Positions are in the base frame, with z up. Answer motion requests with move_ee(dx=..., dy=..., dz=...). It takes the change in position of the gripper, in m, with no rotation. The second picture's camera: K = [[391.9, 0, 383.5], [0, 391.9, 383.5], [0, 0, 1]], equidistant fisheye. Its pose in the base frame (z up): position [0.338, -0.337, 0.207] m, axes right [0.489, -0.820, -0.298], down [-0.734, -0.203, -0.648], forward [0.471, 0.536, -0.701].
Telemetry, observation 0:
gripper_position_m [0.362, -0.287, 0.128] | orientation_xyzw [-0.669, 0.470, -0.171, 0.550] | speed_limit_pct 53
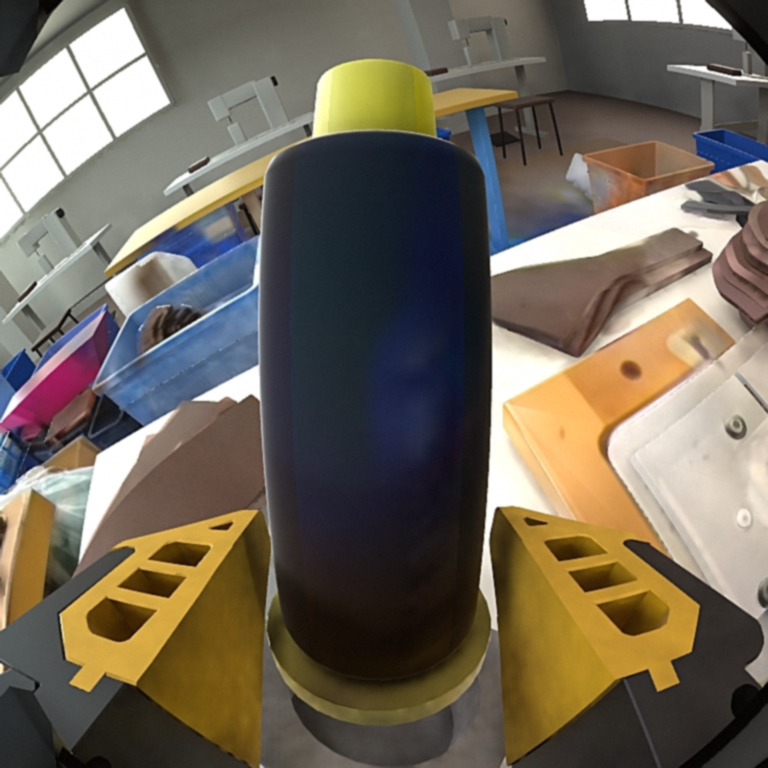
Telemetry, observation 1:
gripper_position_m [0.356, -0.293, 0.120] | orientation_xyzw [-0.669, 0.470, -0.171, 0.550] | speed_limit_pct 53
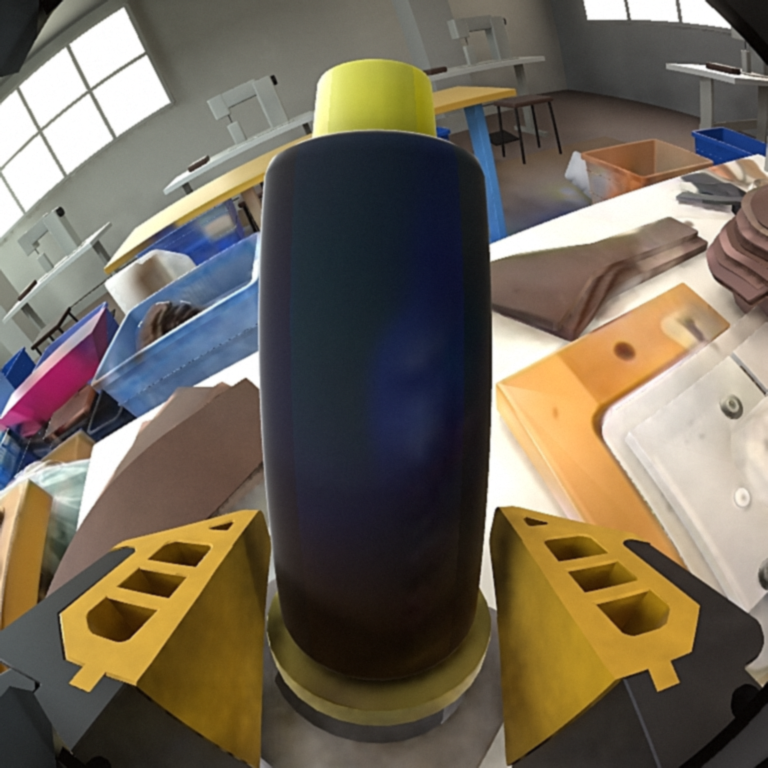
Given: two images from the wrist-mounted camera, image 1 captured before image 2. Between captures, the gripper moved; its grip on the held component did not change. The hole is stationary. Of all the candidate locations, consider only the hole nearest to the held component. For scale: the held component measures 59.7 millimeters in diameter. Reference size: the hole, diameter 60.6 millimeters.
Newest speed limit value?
53%
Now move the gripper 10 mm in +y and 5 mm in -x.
move_ee(dx=-0.005, dy=0.010, dz=0.000)
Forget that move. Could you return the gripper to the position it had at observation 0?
move_ee(dx=0.006, dy=0.006, dz=0.008)
